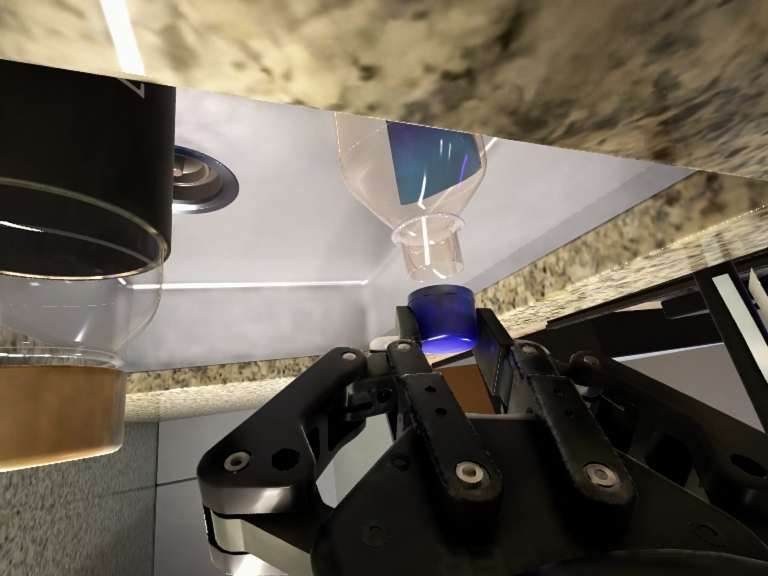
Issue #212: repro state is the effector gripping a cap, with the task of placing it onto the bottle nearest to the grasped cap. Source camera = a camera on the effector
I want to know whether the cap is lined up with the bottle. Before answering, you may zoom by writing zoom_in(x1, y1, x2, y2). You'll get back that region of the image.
zoom_in(360, 250, 490, 380)
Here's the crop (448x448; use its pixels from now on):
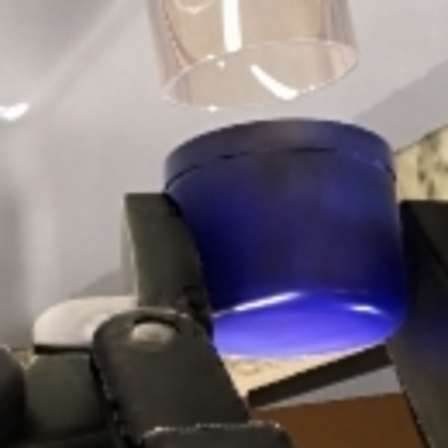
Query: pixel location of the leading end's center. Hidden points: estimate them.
(276, 163)
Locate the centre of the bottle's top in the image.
(259, 76)
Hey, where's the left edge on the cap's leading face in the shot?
(162, 173)
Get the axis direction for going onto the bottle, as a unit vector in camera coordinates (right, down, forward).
[-0.14, -0.95, 0.29]
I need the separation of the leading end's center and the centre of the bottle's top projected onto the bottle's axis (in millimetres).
8.2
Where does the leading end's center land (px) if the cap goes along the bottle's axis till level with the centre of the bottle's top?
(265, 106)
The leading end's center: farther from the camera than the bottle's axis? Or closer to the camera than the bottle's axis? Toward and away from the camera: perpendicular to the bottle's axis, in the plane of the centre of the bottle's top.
Farther
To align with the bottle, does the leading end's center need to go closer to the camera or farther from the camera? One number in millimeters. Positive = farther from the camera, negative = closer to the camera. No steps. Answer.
-12.9
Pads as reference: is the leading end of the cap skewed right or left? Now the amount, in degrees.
1 degree left
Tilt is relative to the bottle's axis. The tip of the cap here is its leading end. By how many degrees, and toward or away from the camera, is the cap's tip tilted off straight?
7 degrees, away from the camera.
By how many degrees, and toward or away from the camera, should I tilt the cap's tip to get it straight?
7 degrees, toward the camera.
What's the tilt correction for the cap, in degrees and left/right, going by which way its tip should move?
6° left
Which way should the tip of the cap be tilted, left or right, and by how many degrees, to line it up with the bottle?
Left, 6 degrees
